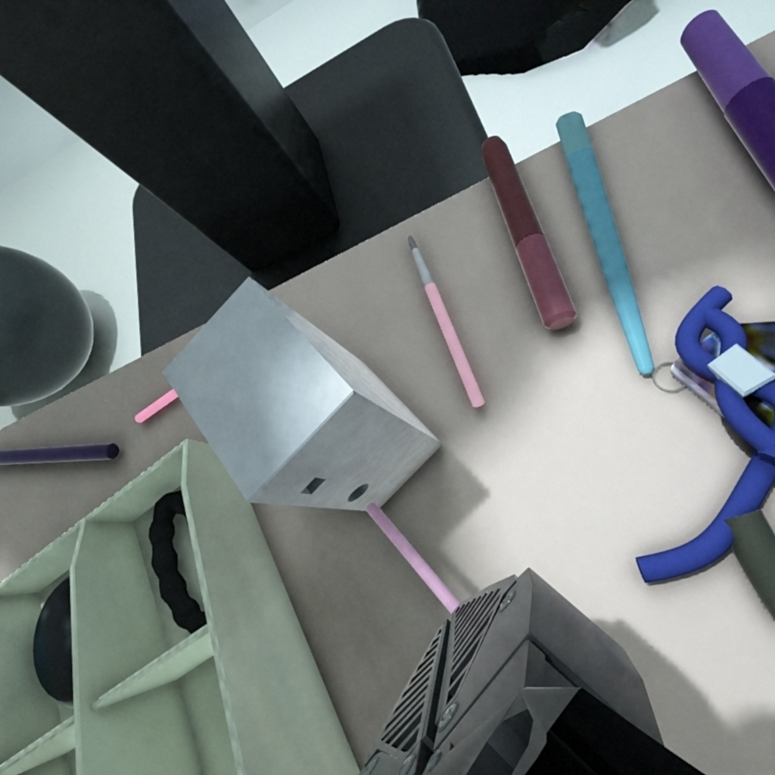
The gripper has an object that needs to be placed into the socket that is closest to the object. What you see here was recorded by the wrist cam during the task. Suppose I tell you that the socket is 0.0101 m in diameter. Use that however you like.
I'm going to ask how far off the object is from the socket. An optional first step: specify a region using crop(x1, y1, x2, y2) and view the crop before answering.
crop(310, 450, 440, 580)
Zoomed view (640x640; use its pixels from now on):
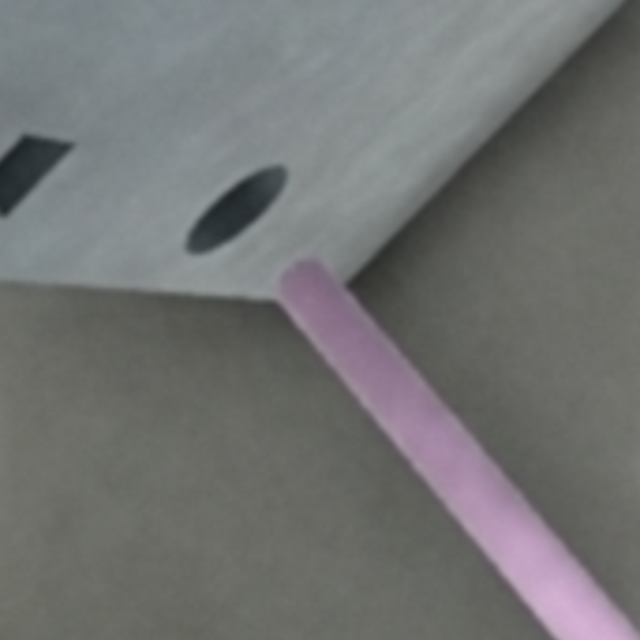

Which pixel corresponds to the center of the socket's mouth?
(236, 210)

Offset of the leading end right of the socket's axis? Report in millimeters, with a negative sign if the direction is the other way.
0

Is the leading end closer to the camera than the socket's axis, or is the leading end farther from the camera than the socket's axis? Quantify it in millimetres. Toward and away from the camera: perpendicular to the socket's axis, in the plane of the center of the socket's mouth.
farther, 1 mm

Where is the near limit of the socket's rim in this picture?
(223, 193)

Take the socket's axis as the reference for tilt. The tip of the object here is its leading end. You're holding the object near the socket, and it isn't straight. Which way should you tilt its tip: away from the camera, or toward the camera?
toward

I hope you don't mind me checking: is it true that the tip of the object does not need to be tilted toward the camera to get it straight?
No

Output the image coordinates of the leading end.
(294, 273)

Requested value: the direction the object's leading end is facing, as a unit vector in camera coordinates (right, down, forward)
[-0.60, -0.54, 0.59]

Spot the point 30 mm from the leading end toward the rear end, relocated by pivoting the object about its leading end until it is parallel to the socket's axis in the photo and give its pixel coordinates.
(546, 587)

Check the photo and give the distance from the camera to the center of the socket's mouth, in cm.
18.9 cm

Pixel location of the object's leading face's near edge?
(286, 263)

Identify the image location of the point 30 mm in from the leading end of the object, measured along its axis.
(540, 567)

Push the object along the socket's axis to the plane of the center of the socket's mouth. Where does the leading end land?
(242, 209)
